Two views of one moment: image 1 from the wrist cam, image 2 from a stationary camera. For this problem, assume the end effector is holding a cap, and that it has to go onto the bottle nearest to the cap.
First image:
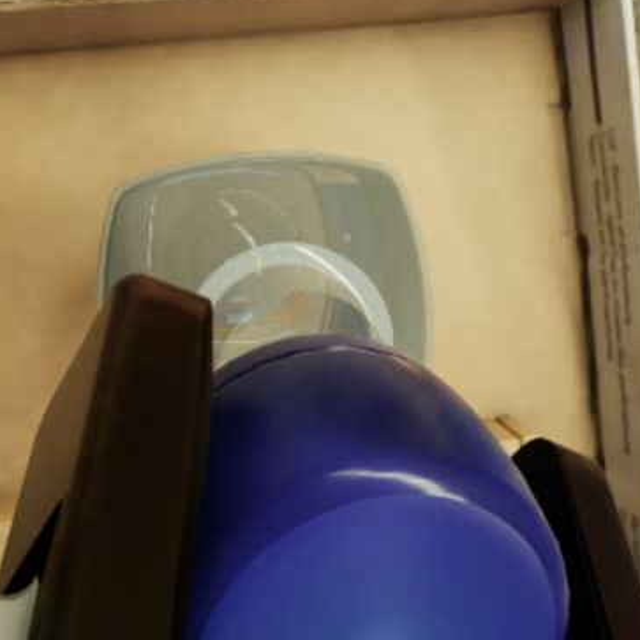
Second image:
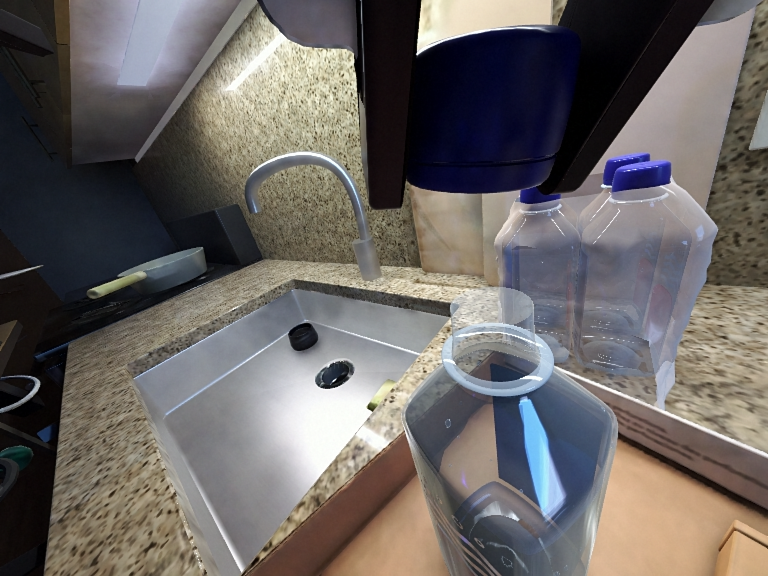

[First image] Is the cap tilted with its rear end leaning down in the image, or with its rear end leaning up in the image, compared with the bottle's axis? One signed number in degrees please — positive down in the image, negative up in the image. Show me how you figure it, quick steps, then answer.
Leading end at [310, 485]
10 mm back along its center line: [337, 553]
If it were straight, that would be at [328, 529]
The difference has a component of 25.8 px down in the image
At about 12.42 px/mm, that's 25.8 / 12.42 = 2.1 mm
Its rear end leans asin(2.1 / 10) = 12° that way, so its leading end points up in the image
Answer: 12
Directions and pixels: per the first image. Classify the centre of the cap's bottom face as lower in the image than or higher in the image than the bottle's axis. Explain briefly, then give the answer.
Leading end at [310, 485], bottle at [304, 378]
Gap along the axis ≈ 36.3 mm
Pushed straight on, it lands at [270, 389]
Its miss has a component of 9.9 px down in the image
Scale that way ≈ 7.54 px/mm
Offset = 9.9 / 7.54 = 1.3 mm
Answer: lower
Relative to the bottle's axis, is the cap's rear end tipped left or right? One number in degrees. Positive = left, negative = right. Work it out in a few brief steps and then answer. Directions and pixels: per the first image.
Leading end at [310, 485]
10 mm back along its center line: [337, 553]
If it were straight, that would be at [328, 529]
The difference has a component of 9.3 px right
At about 12.45 px/mm, that's 9.3 / 12.45 = 0.7 mm
Its rear end leans asin(0.7 / 10) = 4° that way, so its leading end points left
Answer: -4
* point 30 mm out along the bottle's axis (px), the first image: [346, 447]
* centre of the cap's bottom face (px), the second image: [471, 177]
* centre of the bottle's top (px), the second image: [489, 304]
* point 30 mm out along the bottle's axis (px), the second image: [482, 201]
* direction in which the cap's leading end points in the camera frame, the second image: [0.06, 0.84, 0.55]
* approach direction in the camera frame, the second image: [0.23, 0.88, 0.41]
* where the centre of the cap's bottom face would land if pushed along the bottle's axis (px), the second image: [482, 312]
